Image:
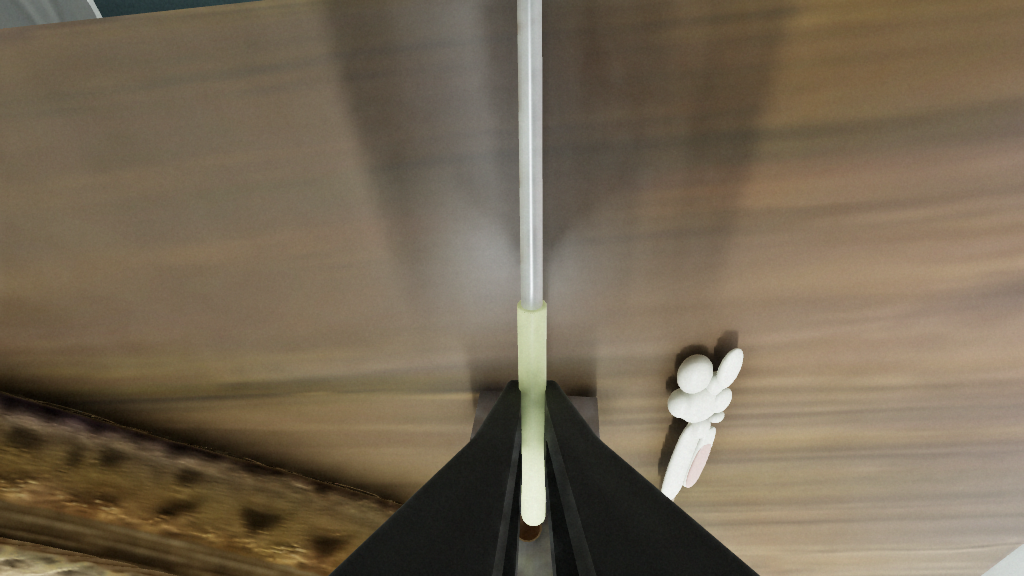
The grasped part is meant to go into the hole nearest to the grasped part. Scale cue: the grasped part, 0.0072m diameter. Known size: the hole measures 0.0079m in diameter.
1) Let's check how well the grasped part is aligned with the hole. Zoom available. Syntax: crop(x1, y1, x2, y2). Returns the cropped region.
crop(460, 420, 590, 550)
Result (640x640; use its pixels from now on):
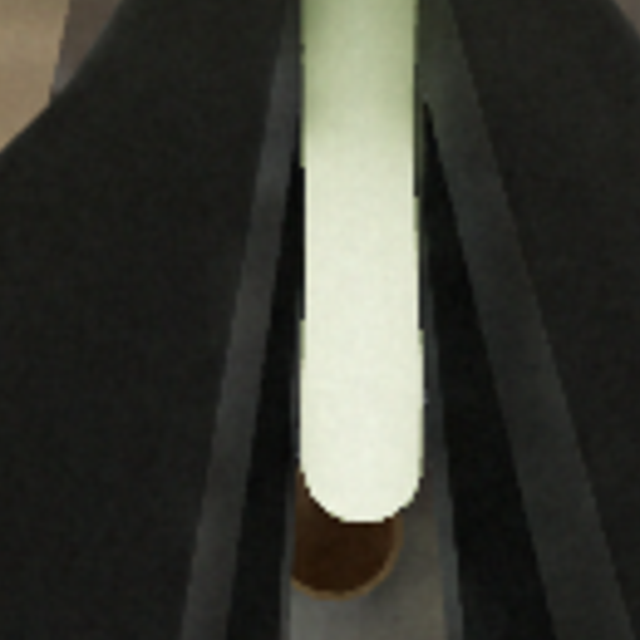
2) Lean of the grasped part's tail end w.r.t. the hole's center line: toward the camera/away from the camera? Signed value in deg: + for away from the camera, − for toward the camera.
4
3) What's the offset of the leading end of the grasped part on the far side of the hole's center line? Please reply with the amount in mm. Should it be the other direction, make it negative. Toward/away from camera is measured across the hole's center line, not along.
-0.2
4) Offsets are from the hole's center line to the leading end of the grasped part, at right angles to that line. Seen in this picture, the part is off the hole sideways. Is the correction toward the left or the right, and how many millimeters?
Toward the left, 1.8 mm
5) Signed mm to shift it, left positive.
1.8 mm
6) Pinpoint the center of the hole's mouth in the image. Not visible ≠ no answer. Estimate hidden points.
(333, 527)
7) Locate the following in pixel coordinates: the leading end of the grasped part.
(361, 482)
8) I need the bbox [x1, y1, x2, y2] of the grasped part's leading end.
[307, 430, 415, 535]
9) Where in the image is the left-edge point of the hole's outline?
(270, 527)
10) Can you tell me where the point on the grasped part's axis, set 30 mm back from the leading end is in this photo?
(359, 174)
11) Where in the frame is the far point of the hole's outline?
(332, 464)
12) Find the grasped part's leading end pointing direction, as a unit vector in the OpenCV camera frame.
[0.03, 0.84, 0.54]
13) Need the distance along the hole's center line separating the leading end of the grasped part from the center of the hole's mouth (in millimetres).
6.4 mm
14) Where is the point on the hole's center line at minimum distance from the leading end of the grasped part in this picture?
(332, 478)
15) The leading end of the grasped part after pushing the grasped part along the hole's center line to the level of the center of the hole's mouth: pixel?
(362, 531)
